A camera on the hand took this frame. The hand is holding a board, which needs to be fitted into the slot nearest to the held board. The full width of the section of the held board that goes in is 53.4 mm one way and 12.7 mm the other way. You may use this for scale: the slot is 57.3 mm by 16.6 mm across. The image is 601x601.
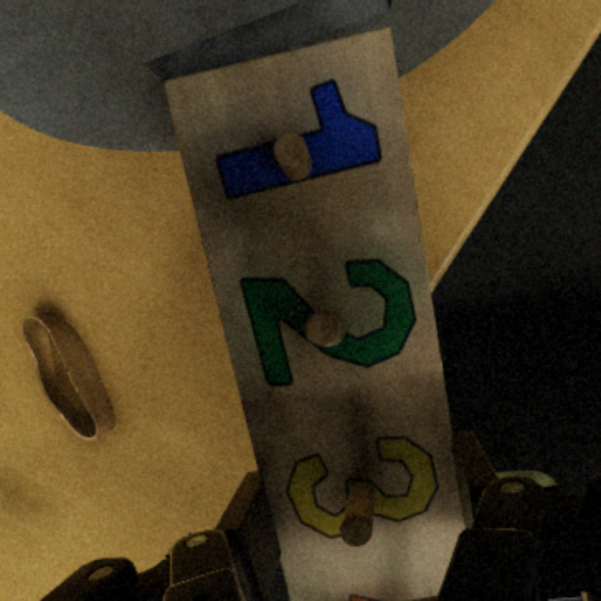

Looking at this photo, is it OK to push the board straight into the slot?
No. Swing the board's tail end 6.1° right and 5.0° away from the camera, pivoting on its leading end. Move the board 2.0 mm toward the camera. Then push it straight in.

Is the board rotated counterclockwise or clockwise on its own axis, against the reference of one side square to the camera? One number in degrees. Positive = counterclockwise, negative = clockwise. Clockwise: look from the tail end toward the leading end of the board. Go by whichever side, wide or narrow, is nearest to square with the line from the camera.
5.2

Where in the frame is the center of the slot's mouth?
(272, 34)

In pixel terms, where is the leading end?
(279, 66)

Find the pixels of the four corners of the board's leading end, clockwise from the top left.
(161, 79), (390, 23), (390, 55), (182, 105)

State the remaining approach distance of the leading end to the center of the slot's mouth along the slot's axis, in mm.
5.5 mm

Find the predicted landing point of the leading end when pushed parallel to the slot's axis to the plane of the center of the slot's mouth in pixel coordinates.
(271, 39)
